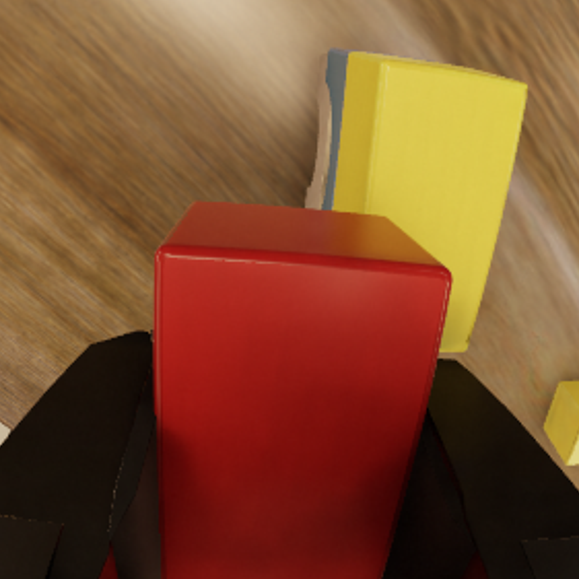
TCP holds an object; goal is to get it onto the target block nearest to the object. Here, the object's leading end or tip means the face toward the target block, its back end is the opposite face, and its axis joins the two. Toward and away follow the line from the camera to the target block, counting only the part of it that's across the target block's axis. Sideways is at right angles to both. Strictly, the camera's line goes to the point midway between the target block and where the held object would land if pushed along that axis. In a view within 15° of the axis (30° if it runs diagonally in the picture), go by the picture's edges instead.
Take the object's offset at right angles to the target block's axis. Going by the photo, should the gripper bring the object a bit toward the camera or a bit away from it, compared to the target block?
A bit toward the camera, 4.4 mm.
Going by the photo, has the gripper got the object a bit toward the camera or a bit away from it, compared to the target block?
A bit away from the camera, 4.4 mm.
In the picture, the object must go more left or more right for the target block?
More right
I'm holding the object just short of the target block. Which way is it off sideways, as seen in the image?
Left.
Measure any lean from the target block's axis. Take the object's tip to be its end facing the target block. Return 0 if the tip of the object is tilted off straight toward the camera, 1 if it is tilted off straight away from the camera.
1
